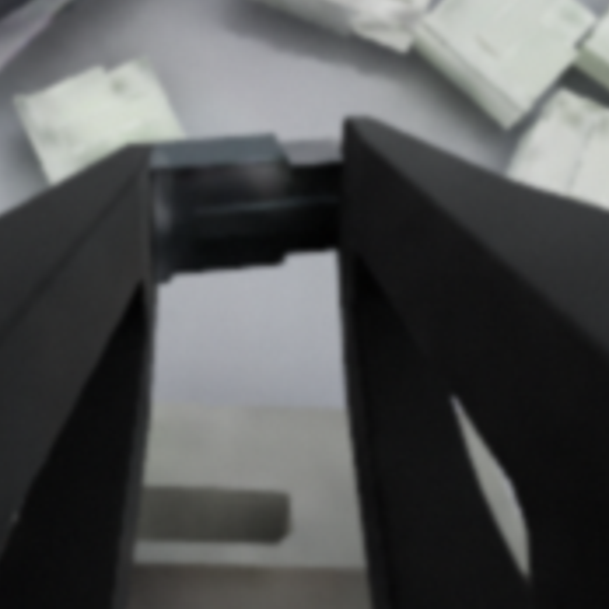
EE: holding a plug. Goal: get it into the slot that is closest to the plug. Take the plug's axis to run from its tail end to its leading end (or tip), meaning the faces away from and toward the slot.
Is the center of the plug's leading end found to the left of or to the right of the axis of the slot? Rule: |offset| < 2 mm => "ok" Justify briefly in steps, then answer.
Leading end at [245, 258], slot at [184, 513]
Gap along the axis ≈ 28.5 mm
Pushed straight in, it lands at [235, 514]
Its miss has a component of 50.6 px to the right
Scale that way ≈ 9.56 px/mm
Offset = 50.6 / 9.56 = 5.3 mm
Answer: right
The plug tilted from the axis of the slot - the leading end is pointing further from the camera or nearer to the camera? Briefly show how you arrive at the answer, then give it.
Leading end at [245, 258]
10 mm back along its center line: [247, 167]
If it were straight, that would be at [249, 160]
The difference has a component of 5.4 px nearer to the camera
At about 2.83 px/mm, that's 5.4 / 2.83 = 1.9 mm
Its tail end leans asin(1.9 / 10) = 11° that way, so its leading end points further from the camera
Answer: further
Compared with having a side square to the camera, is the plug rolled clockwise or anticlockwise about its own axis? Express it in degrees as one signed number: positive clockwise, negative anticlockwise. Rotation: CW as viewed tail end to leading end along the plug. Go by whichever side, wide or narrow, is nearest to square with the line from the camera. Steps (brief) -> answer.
Across its leading end, its midline runs from [147, 267] to [340, 249]
Square to the camera, that would run from [146, 255] to [344, 261]
So it's rolled about 13° anticlockwise
Answer: -13
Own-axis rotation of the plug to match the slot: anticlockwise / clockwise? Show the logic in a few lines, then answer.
Across its leading end, its midline runs from [147, 267] to [340, 249]
Matched to the slot, that would run from [146, 257] to [344, 259]
So it's rolled about 11° anticlockwise
Answer: clockwise
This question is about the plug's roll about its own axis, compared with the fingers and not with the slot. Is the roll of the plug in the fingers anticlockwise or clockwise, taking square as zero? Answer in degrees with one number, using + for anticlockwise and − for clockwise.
12
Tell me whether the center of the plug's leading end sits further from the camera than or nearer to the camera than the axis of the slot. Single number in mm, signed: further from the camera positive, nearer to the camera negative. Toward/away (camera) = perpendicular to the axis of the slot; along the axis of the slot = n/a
0.1
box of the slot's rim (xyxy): [71, 484, 295, 545]
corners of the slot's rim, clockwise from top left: [83, 484], [288, 489], [295, 545], [71, 539]
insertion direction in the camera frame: [-0.03, 0.97, 0.24]
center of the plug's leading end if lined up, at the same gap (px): [191, 256]
